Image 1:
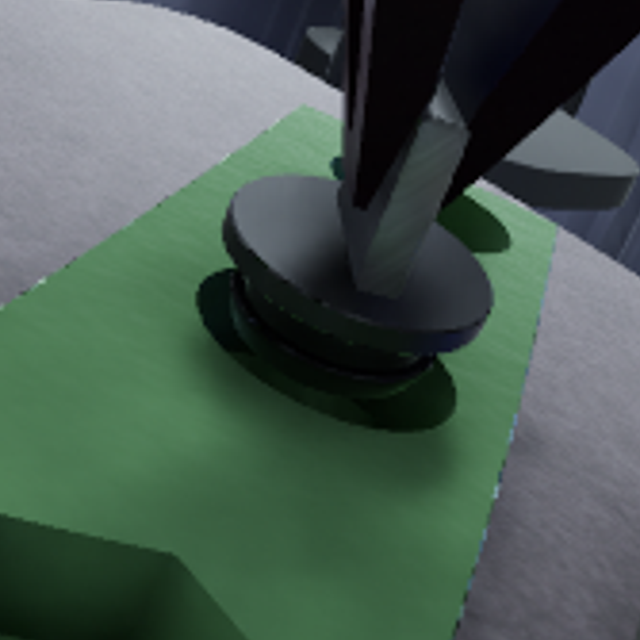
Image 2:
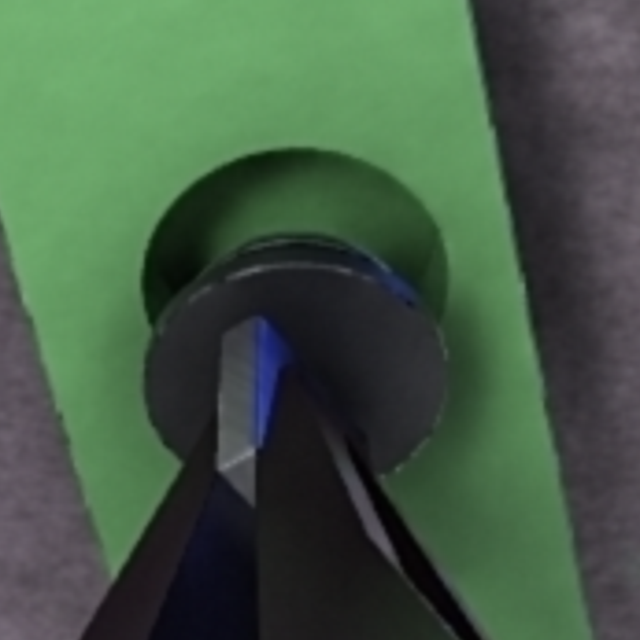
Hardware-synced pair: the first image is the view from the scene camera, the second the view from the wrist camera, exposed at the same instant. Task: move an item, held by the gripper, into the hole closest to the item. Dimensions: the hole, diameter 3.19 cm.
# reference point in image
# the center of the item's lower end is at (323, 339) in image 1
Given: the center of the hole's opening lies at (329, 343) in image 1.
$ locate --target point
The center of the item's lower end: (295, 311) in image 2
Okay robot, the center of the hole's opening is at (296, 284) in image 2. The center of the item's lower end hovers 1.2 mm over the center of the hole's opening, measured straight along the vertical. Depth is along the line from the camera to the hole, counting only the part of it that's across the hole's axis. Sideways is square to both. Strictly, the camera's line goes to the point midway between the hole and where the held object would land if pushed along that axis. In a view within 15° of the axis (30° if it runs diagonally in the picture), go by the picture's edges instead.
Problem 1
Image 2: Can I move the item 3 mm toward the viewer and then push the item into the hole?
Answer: Not yet. Tilt the item's back end 6° toward the viewer, pivoting on its leading end. Then make that move, and guide it straight in.
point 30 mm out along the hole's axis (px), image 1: (444, 98)
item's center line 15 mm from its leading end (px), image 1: (375, 221)
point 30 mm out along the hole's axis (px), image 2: (301, 461)
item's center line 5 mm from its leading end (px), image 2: (295, 342)
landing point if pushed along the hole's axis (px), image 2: (294, 305)
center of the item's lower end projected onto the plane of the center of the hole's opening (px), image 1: (318, 348)
